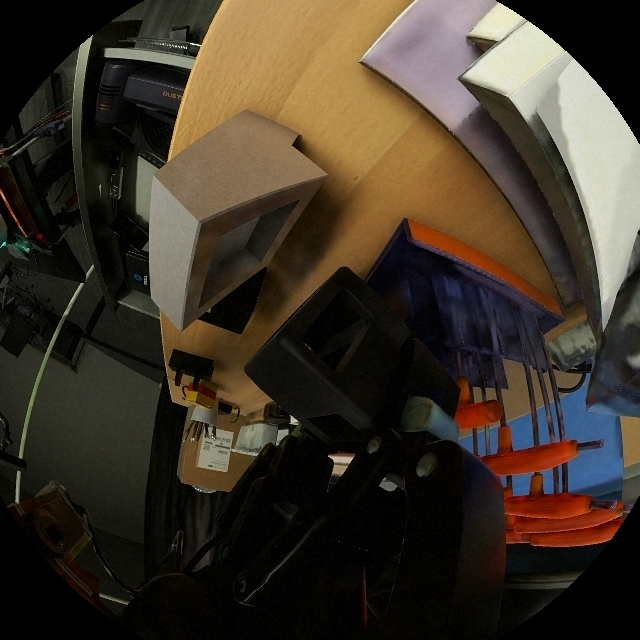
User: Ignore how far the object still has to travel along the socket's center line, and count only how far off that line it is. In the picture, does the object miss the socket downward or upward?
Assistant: It misses downward in the picture.
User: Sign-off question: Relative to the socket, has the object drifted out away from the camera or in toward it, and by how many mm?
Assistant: In toward the camera, 3.2 mm
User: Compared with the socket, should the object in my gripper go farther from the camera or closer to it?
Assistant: It should go farther from the camera.
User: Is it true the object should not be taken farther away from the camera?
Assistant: No
